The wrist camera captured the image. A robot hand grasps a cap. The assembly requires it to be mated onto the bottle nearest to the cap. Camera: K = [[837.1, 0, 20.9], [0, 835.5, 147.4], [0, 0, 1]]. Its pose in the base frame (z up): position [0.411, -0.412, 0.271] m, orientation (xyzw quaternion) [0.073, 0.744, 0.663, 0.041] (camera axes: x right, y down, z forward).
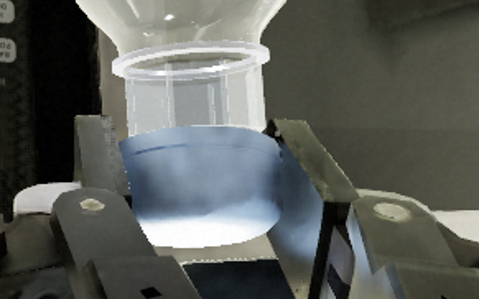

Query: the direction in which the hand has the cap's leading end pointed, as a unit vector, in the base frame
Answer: [-0.02, 0.22, -0.98]

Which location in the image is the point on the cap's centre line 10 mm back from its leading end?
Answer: [193, 201]

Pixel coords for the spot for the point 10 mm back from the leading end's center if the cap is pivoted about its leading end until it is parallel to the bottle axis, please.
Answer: [194, 203]

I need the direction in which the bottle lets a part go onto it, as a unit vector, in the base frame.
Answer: [0.00, 0.00, -1.00]

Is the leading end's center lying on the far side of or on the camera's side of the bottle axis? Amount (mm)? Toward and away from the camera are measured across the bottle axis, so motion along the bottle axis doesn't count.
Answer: Unclear from this view: somewhere between 2.0 mm to the camera's side and 10.0 mm to the far side. A closer look or another angle would help.

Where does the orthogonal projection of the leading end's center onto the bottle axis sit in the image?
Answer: [195, 151]

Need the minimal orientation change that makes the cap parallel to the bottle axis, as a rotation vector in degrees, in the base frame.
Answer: [-12, -1, 0]

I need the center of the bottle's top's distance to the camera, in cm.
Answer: 16.6 cm

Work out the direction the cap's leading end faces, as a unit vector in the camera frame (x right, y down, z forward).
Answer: [0.02, -0.95, 0.32]

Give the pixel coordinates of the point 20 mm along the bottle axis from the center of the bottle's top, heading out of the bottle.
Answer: [201, 239]

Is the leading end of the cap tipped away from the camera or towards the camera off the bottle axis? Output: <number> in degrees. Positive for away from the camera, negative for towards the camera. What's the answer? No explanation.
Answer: +12

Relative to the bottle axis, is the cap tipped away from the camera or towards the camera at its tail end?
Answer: Towards

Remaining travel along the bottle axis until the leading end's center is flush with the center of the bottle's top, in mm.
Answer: 3.1 mm

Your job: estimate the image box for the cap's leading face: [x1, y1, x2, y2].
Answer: [107, 123, 278, 176]

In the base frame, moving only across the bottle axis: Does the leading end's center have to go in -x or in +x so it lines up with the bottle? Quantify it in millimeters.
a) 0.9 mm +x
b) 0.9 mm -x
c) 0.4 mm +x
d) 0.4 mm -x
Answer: b

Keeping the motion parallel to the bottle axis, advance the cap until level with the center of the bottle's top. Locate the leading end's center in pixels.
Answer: [190, 136]

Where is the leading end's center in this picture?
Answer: [191, 152]

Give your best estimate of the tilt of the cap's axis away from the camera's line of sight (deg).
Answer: 72
